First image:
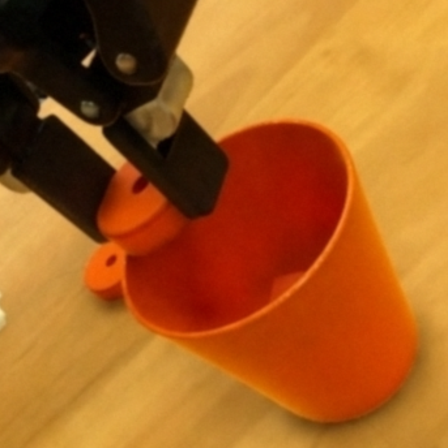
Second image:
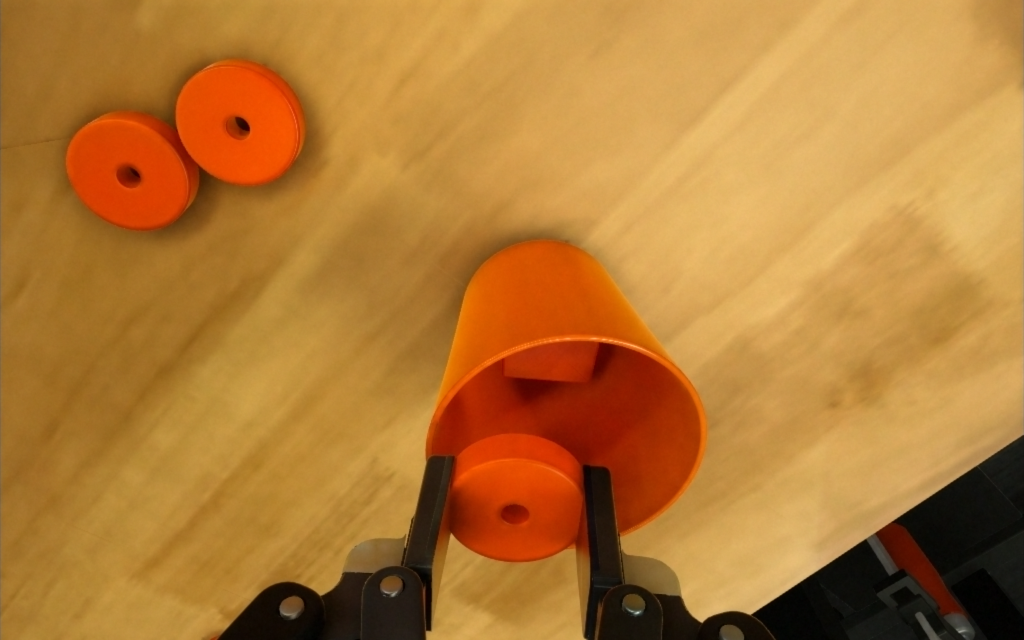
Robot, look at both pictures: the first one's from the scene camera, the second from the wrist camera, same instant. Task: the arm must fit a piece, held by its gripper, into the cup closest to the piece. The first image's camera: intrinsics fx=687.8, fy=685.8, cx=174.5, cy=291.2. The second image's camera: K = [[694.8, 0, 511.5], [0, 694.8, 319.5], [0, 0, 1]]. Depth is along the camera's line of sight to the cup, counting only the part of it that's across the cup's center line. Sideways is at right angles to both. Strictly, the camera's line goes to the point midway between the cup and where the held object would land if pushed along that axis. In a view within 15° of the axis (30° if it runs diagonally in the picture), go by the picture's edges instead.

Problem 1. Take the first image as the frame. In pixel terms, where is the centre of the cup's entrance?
(226, 220)

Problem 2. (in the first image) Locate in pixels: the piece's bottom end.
(164, 204)

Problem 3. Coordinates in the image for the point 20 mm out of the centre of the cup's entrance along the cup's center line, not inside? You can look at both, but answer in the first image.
(188, 177)

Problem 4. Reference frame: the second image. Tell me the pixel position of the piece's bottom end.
(516, 485)

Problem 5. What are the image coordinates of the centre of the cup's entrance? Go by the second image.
(567, 454)

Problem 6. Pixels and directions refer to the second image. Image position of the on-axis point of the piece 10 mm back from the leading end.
(515, 514)

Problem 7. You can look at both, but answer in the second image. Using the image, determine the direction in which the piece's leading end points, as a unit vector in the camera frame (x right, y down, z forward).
[0.03, -0.53, 0.85]

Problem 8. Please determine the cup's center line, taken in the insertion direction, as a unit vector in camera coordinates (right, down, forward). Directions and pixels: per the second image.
[-0.07, -0.52, 0.85]

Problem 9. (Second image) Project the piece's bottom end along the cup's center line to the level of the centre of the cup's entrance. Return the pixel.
(513, 454)

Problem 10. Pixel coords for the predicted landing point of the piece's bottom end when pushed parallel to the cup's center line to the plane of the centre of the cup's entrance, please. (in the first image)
(186, 227)

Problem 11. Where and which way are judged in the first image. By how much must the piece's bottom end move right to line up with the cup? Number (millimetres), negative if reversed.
10.2

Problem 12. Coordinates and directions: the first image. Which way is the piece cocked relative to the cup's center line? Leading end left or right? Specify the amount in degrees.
4 deg right

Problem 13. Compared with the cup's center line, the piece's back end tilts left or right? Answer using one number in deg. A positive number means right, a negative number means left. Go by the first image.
-4

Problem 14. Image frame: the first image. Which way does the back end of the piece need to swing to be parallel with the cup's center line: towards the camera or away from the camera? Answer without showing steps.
Towards

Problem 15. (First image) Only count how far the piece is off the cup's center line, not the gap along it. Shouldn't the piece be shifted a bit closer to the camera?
Yes

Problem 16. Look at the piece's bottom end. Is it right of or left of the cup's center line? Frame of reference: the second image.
Left

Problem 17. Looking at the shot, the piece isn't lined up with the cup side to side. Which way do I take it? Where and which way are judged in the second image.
Right

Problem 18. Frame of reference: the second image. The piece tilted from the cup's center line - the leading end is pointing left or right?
Right

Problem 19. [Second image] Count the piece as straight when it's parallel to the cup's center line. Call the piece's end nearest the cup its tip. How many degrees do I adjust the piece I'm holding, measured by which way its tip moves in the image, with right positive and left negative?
-6°
